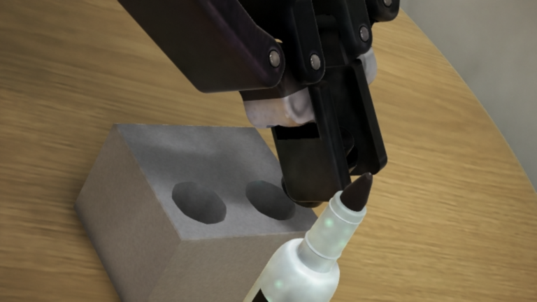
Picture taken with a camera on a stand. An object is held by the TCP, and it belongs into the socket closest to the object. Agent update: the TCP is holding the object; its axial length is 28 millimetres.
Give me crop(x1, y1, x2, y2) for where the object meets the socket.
crop(170, 50, 390, 270)
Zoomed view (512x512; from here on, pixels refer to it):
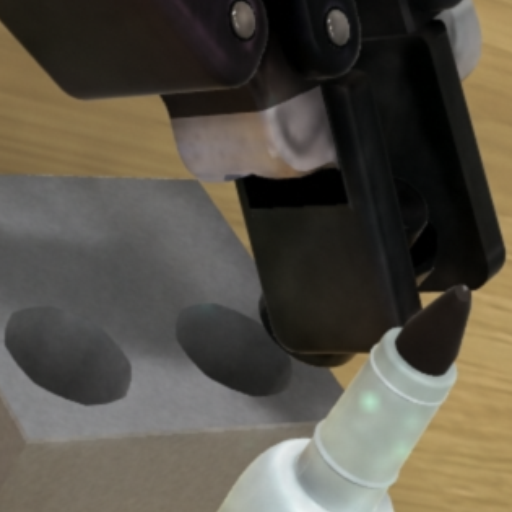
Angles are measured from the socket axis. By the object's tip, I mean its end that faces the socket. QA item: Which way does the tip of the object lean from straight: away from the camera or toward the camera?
The tip leans 11° away from the camera.
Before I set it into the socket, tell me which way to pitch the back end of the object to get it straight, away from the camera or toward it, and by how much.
Away from the camera by 11°
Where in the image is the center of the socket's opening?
(234, 349)
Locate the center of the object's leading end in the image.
(308, 323)
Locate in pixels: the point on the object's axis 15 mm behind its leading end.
(355, 258)
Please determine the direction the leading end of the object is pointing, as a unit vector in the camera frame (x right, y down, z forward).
[-0.42, 0.62, 0.66]
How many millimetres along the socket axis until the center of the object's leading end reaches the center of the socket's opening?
9.5 mm
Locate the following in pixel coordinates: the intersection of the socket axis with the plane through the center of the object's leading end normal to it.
(263, 302)
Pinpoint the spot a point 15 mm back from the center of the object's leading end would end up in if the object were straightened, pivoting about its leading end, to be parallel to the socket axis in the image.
(357, 246)
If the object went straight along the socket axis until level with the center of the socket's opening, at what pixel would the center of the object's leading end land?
(278, 369)
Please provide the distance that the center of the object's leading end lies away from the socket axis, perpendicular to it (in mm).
7.2
